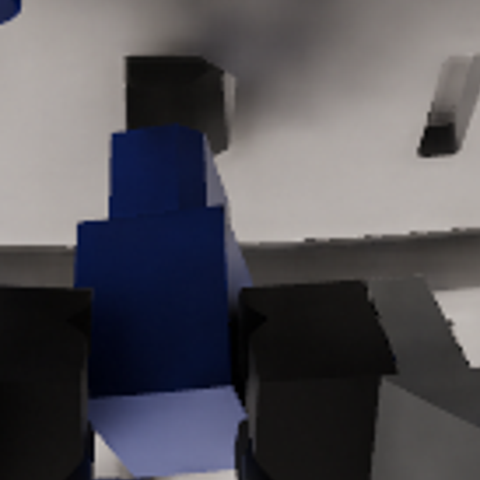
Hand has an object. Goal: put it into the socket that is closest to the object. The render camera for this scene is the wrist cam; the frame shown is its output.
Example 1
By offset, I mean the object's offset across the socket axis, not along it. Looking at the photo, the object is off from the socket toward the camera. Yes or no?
No

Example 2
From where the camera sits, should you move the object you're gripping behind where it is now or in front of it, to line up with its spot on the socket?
In front
